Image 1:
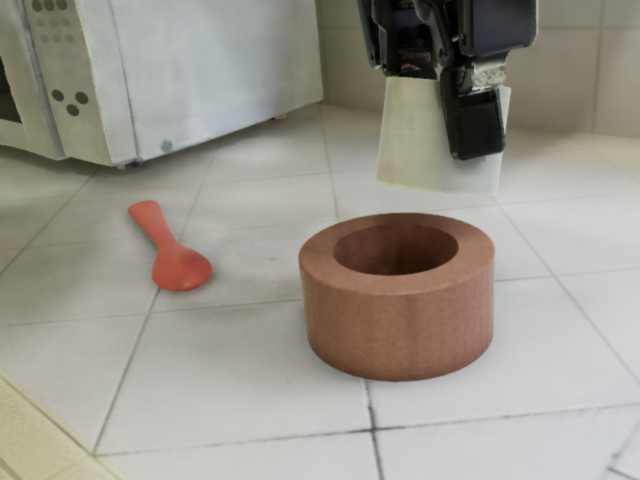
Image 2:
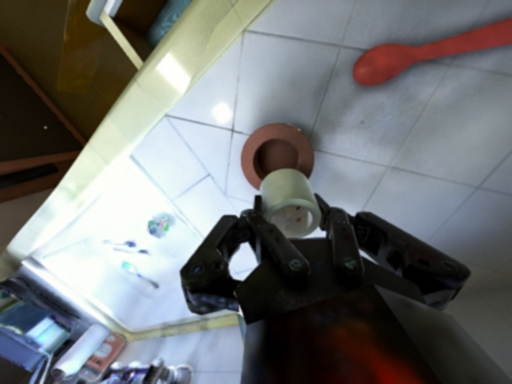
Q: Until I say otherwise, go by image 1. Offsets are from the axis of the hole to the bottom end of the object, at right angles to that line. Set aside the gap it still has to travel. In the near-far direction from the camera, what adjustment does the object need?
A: Move it nearer the camera.

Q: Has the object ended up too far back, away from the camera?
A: Yes

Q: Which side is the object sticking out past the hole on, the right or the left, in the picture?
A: right

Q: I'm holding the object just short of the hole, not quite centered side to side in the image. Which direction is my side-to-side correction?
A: Leftward.

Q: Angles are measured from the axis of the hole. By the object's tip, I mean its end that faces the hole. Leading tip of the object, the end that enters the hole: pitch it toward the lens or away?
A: Away

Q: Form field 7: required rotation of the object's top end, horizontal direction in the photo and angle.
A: Left, 9°

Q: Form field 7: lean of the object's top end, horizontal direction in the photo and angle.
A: Right, 9°
